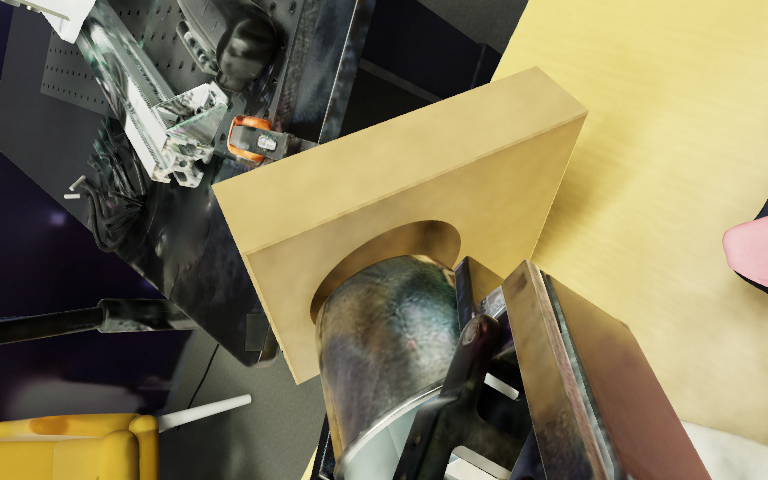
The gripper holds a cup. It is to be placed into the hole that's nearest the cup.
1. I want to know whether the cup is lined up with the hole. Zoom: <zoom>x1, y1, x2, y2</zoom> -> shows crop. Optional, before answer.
<zoom>240, 70, 600, 430</zoom>
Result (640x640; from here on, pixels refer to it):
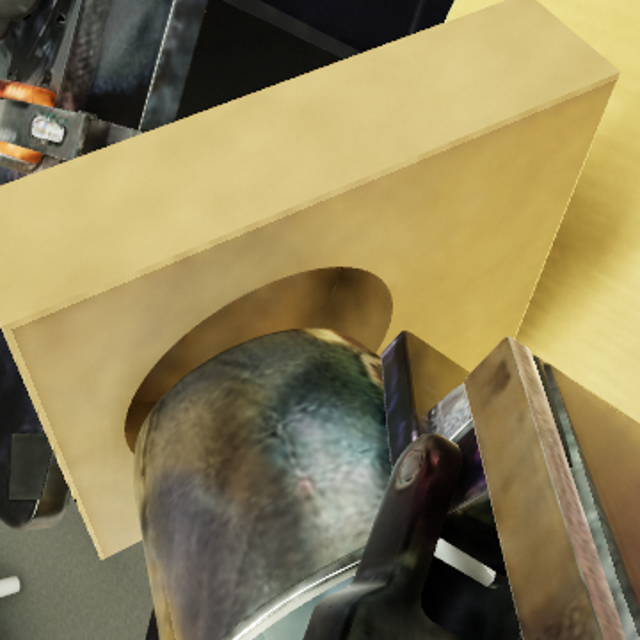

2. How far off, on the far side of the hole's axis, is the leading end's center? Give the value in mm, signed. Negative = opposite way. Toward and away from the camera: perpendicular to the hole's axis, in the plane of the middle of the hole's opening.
1.3

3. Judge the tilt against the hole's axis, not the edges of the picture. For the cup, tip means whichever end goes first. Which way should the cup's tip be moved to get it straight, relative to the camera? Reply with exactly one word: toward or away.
toward

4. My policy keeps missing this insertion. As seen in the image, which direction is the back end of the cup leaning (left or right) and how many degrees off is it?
Left, 4 degrees

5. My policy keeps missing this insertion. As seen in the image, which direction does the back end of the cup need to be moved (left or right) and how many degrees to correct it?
Right, 4 degrees

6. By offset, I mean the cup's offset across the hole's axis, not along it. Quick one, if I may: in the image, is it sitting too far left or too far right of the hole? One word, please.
left

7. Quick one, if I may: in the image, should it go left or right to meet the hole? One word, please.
right

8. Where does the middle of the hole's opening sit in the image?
[264, 376]

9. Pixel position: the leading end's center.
[254, 412]

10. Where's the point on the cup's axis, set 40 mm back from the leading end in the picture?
[334, 569]

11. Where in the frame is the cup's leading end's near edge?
[214, 350]

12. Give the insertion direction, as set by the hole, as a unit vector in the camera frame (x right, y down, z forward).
[-0.47, -0.71, 0.52]

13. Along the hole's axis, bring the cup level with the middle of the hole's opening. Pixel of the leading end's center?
[242, 393]

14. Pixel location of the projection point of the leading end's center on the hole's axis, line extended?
[277, 395]
